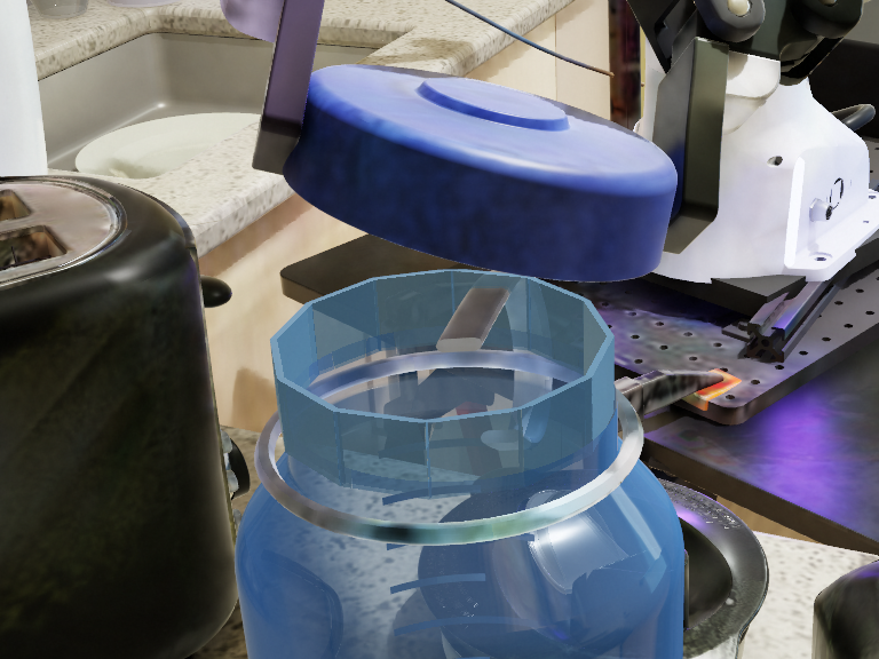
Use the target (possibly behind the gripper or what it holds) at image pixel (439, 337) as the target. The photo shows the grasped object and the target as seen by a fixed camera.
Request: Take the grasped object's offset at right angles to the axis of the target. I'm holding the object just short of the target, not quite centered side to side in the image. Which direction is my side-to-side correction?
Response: Leftward.
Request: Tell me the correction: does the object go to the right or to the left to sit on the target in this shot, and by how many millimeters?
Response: To the left, 7.5 millimeters
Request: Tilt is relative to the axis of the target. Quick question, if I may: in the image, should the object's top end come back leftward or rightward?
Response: It should come back 16° leftward.
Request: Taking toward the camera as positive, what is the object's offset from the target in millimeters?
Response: -5.9 mm
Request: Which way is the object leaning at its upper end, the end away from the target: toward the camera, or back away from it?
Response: Back away from it
